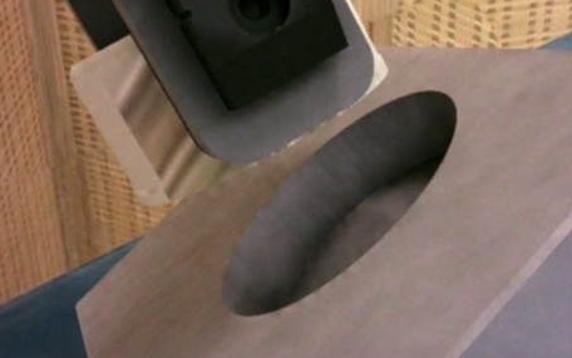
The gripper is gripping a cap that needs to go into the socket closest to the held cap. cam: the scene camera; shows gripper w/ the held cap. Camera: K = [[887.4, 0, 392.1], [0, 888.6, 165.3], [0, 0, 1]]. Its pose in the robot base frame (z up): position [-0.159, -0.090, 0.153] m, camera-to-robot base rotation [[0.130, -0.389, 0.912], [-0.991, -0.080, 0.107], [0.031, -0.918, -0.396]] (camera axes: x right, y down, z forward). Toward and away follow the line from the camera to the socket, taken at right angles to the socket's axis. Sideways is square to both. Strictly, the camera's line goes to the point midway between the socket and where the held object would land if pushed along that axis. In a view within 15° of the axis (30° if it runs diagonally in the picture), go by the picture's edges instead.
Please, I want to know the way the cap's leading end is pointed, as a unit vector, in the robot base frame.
[-0.05, -0.49, -0.87]
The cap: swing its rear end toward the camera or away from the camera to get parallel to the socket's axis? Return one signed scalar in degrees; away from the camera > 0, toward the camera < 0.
-6
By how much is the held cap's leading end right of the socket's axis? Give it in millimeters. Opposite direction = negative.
-0.9
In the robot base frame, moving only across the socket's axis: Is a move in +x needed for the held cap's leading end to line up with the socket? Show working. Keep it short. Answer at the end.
Move right ≈ 0.9 mm, along [0.43, -0.65, 0.62]
Move away from the camera ≈ -5.2 mm, along [0.89, 0.42, -0.17]
x: 0.9 × 0.43 + -5.2 × 0.89 = -4.2 mm
Final answer: no
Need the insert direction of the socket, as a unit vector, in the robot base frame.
[0.15, -0.63, -0.76]
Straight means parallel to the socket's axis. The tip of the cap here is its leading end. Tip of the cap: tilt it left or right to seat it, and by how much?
Right by 14°
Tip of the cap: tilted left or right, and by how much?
Left by 14°
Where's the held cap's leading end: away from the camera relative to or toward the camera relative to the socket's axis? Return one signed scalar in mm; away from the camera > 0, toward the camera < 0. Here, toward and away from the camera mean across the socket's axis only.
+5.2
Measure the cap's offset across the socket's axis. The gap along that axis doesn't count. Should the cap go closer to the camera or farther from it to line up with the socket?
Closer
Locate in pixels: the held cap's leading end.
(265, 132)
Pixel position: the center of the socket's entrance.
(334, 196)
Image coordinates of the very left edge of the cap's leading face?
(141, 201)
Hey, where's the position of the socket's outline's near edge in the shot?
(378, 241)
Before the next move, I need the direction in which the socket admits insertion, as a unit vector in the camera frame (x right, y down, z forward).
[0.62, 0.69, 0.37]
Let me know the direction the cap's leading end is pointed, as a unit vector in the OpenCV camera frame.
[0.45, 0.86, 0.24]
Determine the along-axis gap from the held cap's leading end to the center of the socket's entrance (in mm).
12.1 mm
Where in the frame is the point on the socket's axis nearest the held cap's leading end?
(276, 135)
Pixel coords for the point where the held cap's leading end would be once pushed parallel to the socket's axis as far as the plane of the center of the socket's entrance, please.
(321, 191)
